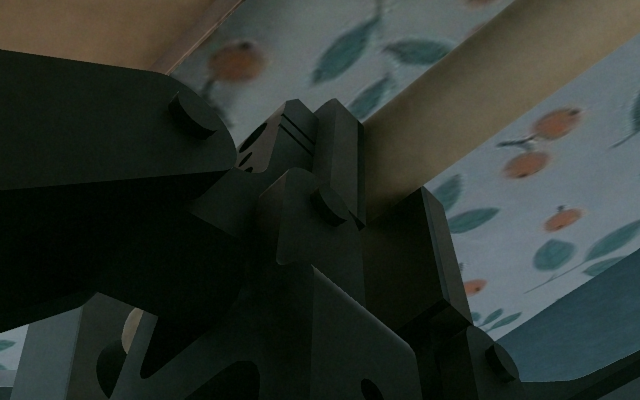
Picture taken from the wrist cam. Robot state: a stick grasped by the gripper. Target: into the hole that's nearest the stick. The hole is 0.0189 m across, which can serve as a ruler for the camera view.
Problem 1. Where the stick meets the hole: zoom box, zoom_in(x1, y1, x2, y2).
zoom_in(0, 190, 210, 400)
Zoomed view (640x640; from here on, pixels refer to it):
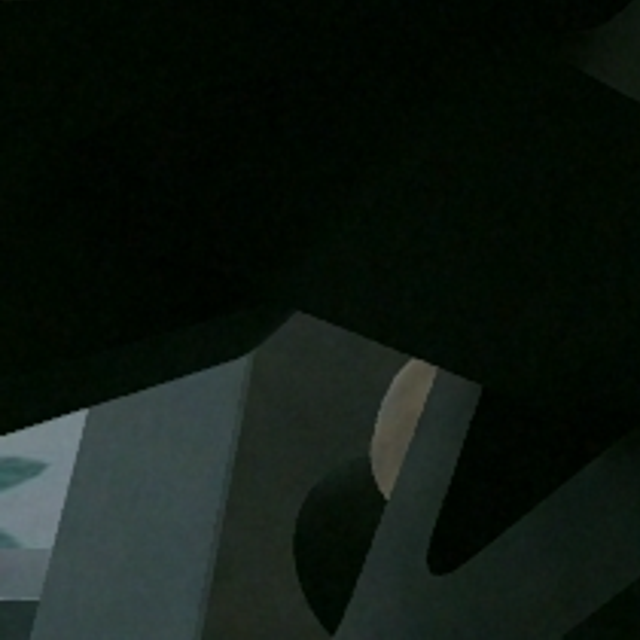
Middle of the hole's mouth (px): (400, 562)
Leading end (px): (429, 467)
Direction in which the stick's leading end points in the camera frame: [-0.70, 0.54, 0.47]
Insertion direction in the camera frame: [-0.69, 0.55, 0.47]
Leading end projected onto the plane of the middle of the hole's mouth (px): (338, 538)
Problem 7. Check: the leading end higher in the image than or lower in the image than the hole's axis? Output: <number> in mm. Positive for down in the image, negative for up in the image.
-5
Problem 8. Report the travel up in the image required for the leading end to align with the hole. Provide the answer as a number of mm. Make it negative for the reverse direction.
-5
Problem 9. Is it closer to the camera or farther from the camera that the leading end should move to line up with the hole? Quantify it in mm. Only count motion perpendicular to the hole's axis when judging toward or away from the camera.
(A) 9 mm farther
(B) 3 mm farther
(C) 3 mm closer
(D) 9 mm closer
B
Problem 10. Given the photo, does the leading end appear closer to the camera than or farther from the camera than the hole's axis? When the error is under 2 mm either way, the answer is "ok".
Closer
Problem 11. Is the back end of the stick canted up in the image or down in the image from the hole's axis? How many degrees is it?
1° down
